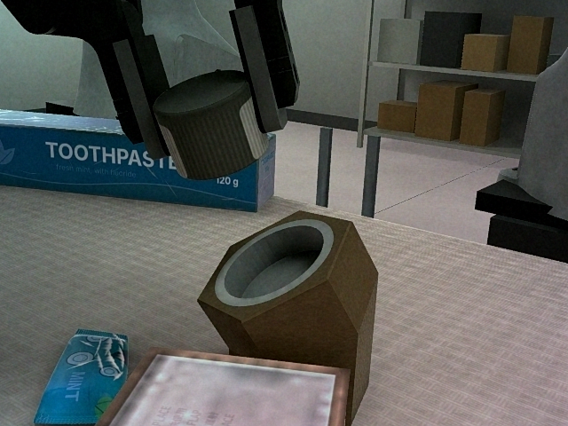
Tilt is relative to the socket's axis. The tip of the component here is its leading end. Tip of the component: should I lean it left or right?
Right.
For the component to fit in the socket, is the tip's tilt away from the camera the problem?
Yes
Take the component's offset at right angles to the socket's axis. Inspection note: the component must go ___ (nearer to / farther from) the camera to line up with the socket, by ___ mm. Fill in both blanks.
Nearer to, 15 mm
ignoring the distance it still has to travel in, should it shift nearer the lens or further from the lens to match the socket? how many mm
nearer the lens, 15 mm
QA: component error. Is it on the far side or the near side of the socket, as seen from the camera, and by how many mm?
Far side, 15 mm
